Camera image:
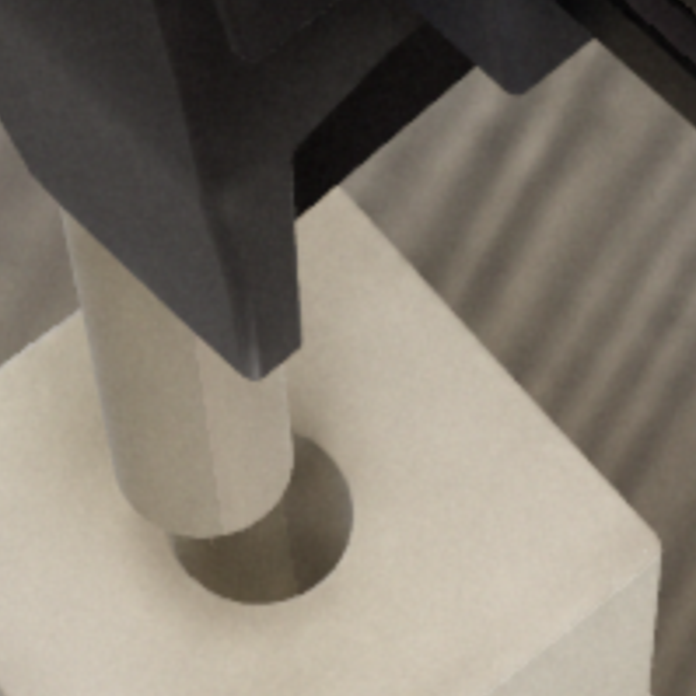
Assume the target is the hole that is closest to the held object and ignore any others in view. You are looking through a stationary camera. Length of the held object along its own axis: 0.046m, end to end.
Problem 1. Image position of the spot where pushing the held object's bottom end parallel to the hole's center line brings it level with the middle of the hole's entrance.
x=211, y=498

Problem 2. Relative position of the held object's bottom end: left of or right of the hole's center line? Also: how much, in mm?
2.2 mm left

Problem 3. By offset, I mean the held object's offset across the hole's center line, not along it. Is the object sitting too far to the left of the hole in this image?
Yes

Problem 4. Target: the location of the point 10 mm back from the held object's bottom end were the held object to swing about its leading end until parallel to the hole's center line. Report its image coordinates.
x=185, y=375

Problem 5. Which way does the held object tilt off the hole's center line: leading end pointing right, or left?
left

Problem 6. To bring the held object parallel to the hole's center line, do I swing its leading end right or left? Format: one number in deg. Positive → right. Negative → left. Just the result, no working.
2

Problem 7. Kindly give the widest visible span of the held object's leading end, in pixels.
179

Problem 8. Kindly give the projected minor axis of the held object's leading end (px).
154

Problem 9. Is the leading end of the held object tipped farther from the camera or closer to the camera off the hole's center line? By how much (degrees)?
5° closer

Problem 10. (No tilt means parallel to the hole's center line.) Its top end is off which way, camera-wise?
Away from the camera.

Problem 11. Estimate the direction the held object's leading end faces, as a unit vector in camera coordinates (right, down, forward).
[-0.13, 0.37, 0.92]

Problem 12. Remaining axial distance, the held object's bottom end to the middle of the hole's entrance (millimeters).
4.3 mm

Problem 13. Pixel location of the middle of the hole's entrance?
x=260, y=513

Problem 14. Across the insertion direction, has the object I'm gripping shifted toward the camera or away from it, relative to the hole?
It has shifted away from the camera.

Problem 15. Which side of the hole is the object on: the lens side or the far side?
the far side
